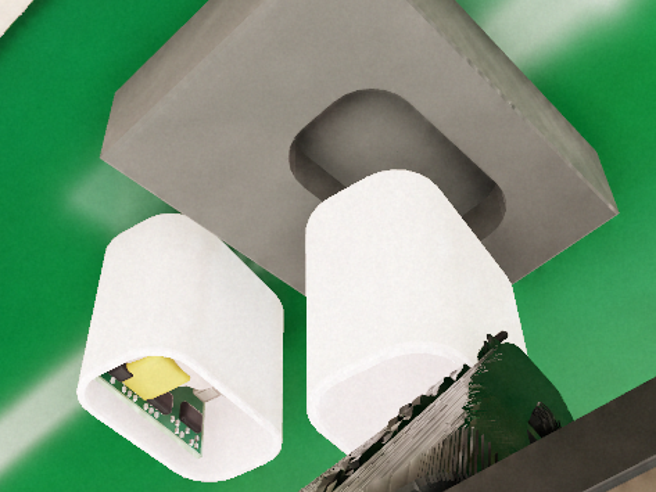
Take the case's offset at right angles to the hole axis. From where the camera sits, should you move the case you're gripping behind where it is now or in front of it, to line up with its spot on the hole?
In front
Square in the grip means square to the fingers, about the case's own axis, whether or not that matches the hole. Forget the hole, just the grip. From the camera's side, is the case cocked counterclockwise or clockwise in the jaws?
clockwise
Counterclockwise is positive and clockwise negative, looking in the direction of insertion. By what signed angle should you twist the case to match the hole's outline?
+10.1°
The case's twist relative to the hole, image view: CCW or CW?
CW
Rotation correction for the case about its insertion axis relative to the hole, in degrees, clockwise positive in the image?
-10.1
